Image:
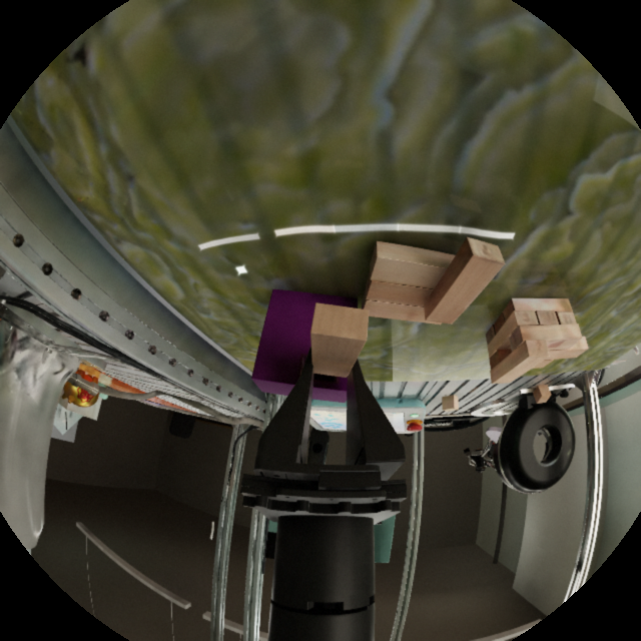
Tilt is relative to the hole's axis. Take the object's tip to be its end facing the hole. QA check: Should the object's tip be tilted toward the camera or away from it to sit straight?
The tip should be tilted 4° toward the camera.
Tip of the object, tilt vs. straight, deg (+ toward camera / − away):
-4°
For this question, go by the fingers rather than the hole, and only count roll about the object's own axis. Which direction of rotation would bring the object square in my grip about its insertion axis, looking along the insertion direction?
Counterclockwise
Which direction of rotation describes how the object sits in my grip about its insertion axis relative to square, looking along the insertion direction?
Clockwise
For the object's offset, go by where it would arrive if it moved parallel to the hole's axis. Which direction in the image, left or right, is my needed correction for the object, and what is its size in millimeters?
Left, 8 mm
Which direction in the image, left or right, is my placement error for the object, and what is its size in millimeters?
Right, 8 mm
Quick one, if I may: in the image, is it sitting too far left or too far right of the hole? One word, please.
right
